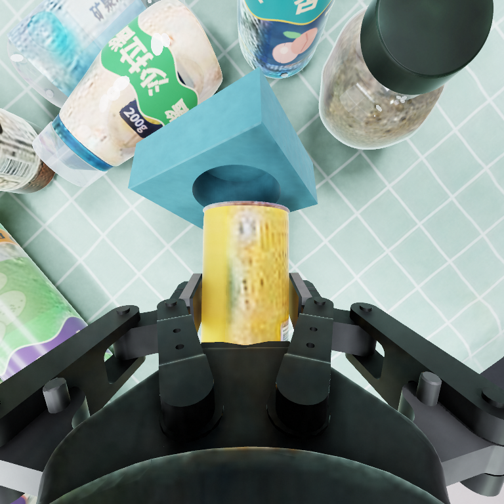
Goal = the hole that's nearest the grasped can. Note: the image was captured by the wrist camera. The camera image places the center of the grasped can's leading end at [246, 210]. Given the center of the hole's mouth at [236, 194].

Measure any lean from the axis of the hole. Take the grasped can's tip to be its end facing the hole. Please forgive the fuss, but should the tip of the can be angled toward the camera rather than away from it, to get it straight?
No

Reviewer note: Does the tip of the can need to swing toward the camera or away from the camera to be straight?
The tip needs to swing 19° away from the camera.

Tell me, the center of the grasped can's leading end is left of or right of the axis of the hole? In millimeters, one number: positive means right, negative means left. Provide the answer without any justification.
5.6

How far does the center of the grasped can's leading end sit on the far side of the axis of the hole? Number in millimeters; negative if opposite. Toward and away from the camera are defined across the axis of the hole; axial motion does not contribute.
1.3
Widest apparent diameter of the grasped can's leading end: 86 px
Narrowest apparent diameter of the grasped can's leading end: 17 px
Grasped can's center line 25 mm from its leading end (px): [246, 253]
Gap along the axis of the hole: 10.2 mm
